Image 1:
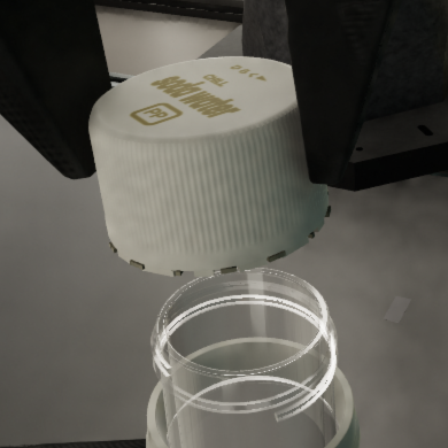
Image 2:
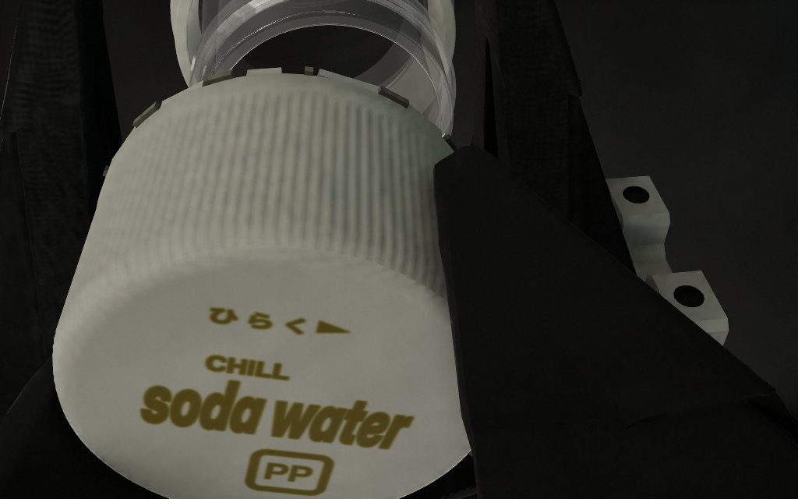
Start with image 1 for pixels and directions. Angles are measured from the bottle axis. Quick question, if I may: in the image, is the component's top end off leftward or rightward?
It is off 3° leftward.

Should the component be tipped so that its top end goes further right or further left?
right

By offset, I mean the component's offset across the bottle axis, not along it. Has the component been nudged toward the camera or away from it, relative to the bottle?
Away from it

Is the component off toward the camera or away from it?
away

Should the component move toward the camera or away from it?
toward

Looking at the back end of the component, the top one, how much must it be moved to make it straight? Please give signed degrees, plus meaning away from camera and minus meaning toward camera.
-4°

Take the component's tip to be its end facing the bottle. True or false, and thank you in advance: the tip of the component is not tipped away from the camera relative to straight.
True

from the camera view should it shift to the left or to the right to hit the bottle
to the right

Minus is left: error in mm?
-1.9 mm

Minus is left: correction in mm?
1.9 mm
